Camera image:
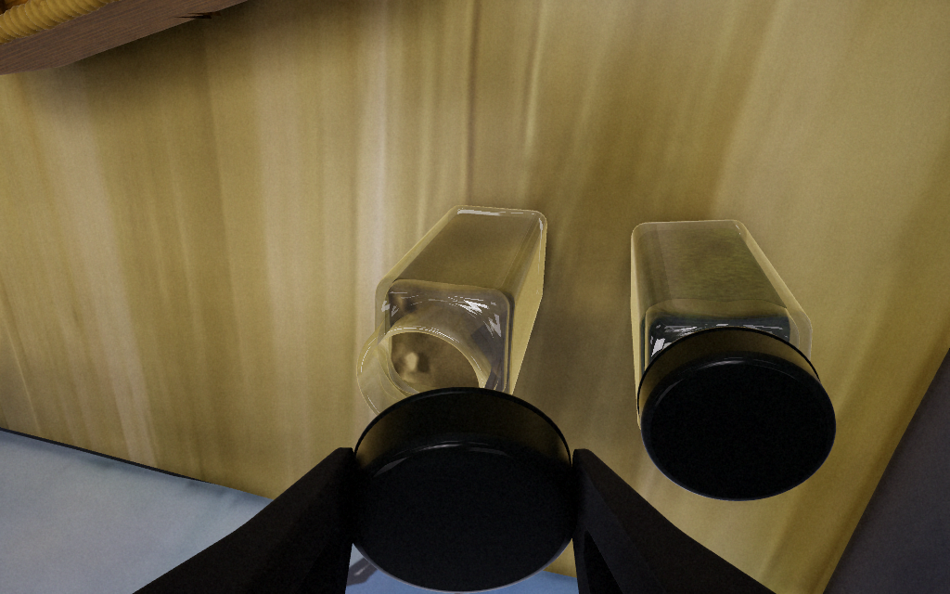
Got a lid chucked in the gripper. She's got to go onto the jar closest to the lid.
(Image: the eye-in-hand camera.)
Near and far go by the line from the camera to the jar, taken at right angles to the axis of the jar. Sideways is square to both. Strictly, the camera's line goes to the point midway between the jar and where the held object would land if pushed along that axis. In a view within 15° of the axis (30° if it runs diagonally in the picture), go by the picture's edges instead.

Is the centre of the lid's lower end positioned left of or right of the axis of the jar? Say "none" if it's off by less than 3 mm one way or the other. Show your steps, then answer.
Leading end at (462, 469), jar at (420, 386)
Gap along the axis ≈ 34.1 mm
Pushed straight on, it lands at (495, 378)
Its miss has a component of 64.3 px right
Scale that way ≈ 3.85 px/mm
Offset = 64.3 / 3.85 = 16.7 mm
Final answer: right
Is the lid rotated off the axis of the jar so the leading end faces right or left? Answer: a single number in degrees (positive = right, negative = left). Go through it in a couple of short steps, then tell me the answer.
Leading end at (462, 469)
10 mm back along its center line: (462, 511)
If it were straight, that would be at (448, 506)
The difference has a component of 14.3 px right
At about 5.41 px/mm, that's 14.3 / 5.41 = 2.6 mm
Its back end leans asin(2.6 / 10) = 15° that way, so its leading end points left
Final answer: -15
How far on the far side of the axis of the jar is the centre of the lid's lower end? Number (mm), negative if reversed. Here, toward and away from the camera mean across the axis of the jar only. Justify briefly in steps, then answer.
Leading end at (462, 469), jar at (420, 386)
Gap along the axis ≈ 34.1 mm
Pushed straight on, it lands at (495, 378)
Its miss has a component of 39.1 px towards the camera
Scale that way ≈ 3.13 px/mm
Offset = 39.1 / 3.13 = 12.5 mm
Final answer: -12.5
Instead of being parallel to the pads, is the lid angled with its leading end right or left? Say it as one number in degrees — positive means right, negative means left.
-1
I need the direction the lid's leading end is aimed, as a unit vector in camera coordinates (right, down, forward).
[-0.02, -0.51, 0.86]
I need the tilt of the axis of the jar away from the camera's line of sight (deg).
38°
